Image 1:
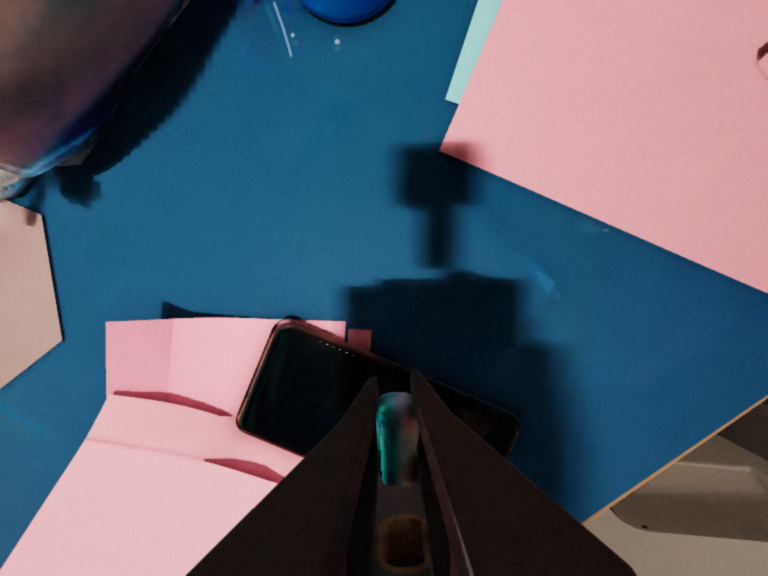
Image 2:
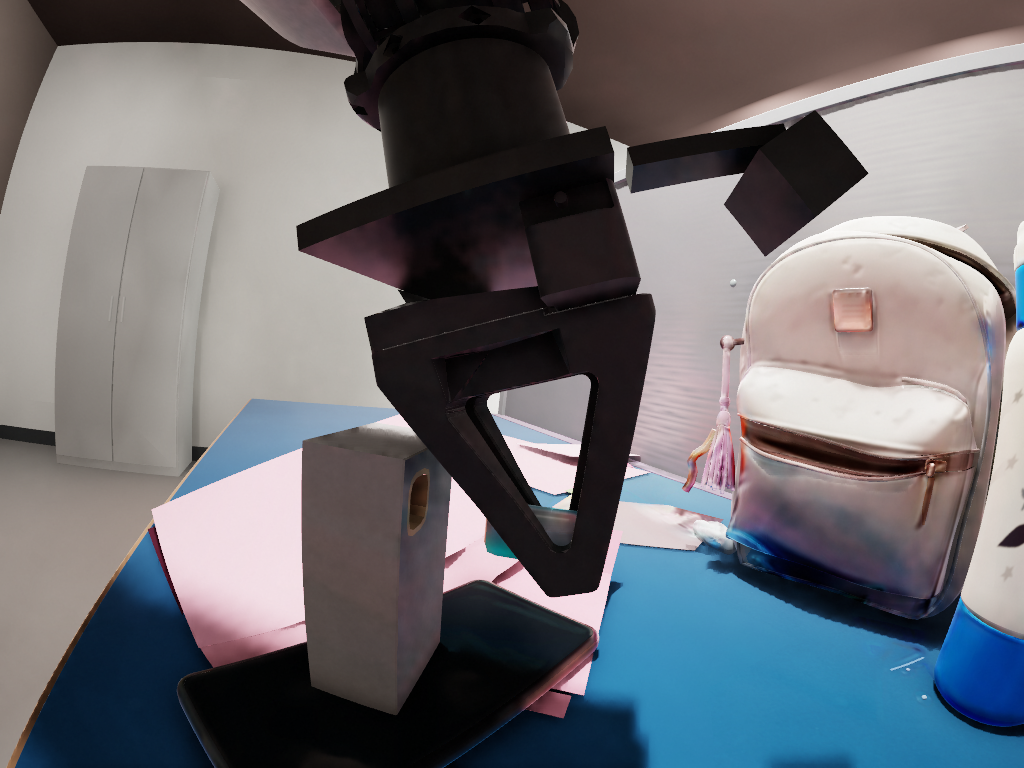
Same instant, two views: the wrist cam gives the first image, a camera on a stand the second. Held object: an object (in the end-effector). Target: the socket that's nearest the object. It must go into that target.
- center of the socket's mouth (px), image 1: (404, 540)
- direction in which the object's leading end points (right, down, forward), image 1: [0.04, 0.99, 0.10]
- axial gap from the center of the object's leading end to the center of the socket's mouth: 21.7 mm
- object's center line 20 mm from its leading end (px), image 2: (555, 536)
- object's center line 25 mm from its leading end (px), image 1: (397, 407)
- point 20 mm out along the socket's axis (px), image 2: (483, 512)
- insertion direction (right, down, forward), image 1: [0.09, 0.99, 0.09]
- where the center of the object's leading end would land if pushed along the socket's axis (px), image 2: (417, 513)
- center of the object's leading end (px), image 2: (487, 525)
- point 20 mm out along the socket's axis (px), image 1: (399, 487)
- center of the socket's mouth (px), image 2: (418, 501)
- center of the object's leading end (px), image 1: (399, 474)

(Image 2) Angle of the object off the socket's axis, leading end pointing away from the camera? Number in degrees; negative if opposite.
+3.2

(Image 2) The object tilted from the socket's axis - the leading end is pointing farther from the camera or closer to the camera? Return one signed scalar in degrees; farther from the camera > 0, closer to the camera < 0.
+3.2
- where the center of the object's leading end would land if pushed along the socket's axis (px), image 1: (404, 530)
